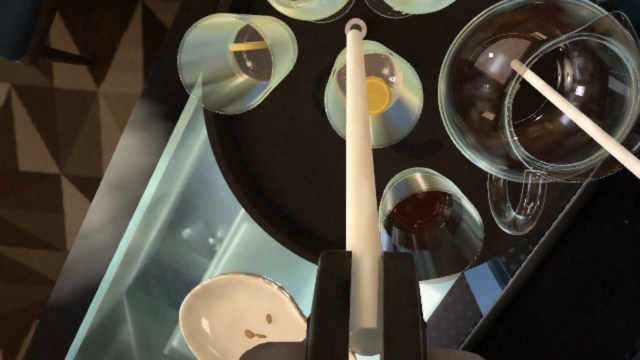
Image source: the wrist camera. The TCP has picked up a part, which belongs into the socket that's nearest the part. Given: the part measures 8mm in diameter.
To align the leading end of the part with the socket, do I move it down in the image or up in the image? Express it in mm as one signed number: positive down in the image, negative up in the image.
1
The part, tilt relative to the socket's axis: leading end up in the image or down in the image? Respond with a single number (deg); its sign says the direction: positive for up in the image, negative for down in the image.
14
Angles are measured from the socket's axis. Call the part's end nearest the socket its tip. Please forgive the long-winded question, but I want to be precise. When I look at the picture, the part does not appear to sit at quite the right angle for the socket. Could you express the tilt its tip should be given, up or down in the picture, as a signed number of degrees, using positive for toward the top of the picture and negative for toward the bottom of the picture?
-14°
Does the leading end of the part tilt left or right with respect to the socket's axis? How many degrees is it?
Left, 1°
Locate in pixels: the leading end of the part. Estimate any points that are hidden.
(354, 37)
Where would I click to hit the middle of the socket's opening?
(355, 29)
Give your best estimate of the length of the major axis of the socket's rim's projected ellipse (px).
13 px
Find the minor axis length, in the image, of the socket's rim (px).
12 px
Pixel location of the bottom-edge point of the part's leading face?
(354, 44)
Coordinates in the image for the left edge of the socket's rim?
(349, 29)
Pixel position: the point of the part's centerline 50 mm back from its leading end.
(355, 69)
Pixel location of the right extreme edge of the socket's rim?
(362, 29)
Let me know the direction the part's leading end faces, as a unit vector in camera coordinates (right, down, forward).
[0.04, -0.51, 0.86]
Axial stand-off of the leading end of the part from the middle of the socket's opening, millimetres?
Hard to tell when looking along the axis: probably 118 to 162 mm. A side view would settle it.
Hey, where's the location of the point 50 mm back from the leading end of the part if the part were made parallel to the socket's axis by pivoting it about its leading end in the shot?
(354, 42)
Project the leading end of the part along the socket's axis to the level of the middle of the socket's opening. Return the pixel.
(354, 29)
